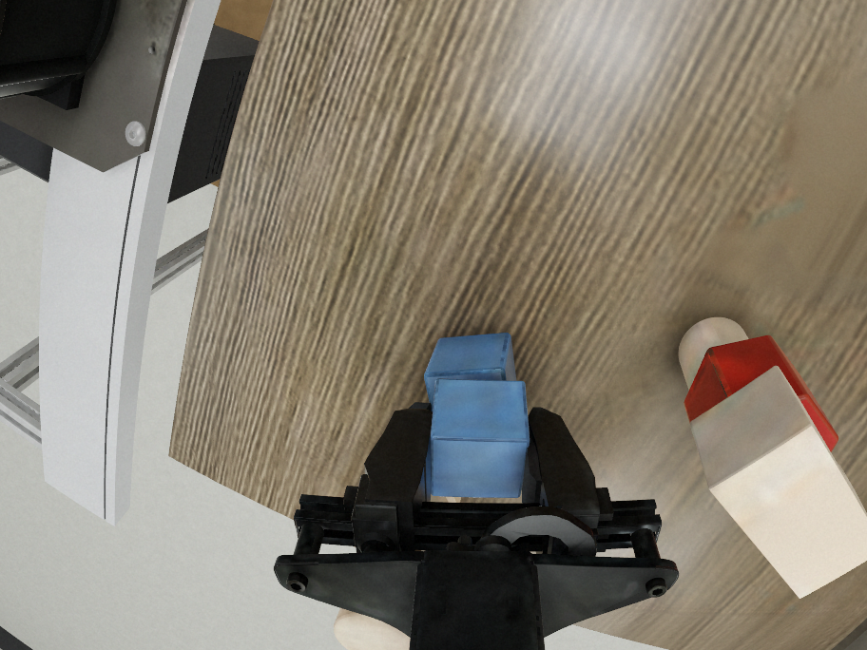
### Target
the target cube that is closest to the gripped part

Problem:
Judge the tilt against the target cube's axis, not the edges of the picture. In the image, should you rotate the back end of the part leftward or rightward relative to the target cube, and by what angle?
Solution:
Leftward, 9°
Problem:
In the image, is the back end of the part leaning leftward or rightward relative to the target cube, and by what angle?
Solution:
Rightward, 9°
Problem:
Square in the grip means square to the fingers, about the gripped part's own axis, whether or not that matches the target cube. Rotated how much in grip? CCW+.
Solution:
-2°
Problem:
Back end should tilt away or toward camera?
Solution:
toward
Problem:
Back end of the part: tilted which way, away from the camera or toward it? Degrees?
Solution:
Away from the camera, 10°
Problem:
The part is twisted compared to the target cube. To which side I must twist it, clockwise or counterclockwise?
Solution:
Counterclockwise
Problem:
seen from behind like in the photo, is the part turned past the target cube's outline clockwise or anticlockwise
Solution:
clockwise
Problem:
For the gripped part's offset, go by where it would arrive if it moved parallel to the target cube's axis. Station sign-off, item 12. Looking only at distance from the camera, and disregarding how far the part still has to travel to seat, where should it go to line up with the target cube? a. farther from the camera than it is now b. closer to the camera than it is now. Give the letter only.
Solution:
a
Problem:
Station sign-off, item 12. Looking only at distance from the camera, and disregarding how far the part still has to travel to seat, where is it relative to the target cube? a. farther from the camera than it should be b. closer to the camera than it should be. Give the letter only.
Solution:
b
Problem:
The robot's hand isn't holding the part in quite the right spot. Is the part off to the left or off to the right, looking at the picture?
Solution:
It's off to the right.
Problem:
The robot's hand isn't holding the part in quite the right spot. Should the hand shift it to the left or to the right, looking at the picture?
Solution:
It should shift it to the left.
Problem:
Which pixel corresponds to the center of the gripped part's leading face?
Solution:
(478, 410)
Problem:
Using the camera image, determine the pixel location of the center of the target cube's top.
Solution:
(469, 408)
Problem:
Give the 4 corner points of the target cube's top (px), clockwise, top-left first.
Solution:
(421, 373), (504, 368), (514, 440), (437, 444)
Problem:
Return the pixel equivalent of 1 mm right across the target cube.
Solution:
2.8
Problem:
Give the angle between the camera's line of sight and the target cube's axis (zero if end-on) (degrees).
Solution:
35 degrees
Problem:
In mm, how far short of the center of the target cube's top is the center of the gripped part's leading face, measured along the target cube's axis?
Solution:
7.1 mm
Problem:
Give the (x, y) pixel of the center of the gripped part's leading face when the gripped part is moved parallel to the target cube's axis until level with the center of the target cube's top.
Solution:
(480, 399)
